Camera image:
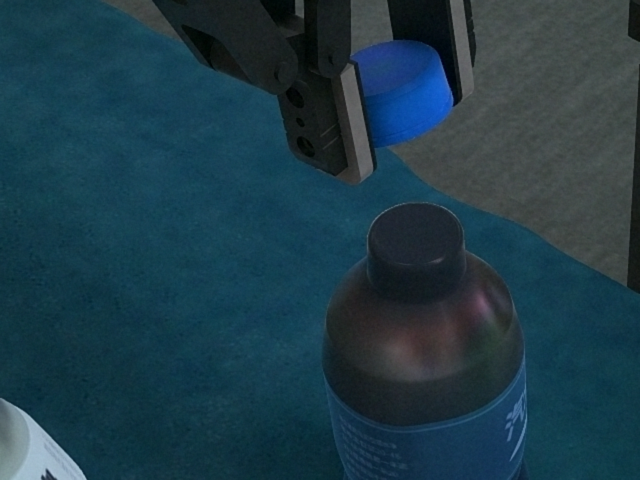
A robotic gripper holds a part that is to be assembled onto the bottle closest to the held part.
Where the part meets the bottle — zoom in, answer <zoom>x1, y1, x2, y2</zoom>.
<zoom>210, 0, 550, 340</zoom>
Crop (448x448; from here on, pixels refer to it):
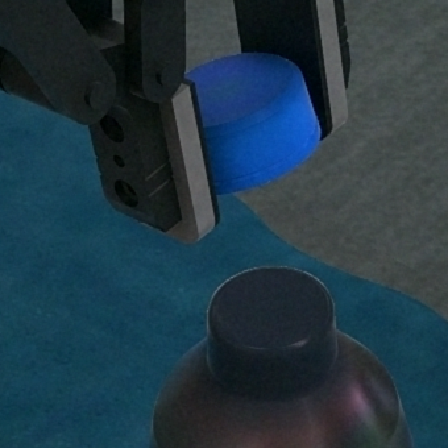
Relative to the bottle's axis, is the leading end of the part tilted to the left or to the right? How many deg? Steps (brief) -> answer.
Leading end at (239, 151)
10 mm back along its center line: (227, 109)
If it were straight, that would be at (237, 114)
The difference has a component of 10.4 px to the left
At about 4.92 px/mm, that's 10.4 / 4.92 = 2.1 mm
Its tail end leans asin(2.1 / 10) = 12° that way, so its leading end points to the right
Answer: right, 12 deg
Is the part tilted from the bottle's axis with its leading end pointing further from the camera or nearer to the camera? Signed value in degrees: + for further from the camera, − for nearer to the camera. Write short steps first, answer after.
If it were straight, the part would be seen about 50° from end-on
It's seen about 63° from end-on
Its tail end leans 63 - 50 = 13° further from the camera, so its leading end points nearer to the camera
Answer: -13
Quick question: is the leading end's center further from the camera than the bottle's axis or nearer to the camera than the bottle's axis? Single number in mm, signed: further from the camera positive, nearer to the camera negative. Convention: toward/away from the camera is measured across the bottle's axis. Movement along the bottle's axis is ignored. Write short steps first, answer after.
Leading end at (239, 151), bottle at (270, 305)
Gap along the axis ≈ 38.1 mm
Pushed straight on, it lands at (248, 285)
Its miss has a component of 21.5 px further from the camera
Scale that way ≈ 3.21 px/mm
Offset = 21.5 / 3.21 = 6.7 mm
Answer: +6.7
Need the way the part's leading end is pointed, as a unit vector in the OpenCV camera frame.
[0.28, 0.82, 0.50]
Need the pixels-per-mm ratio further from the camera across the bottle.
3.2
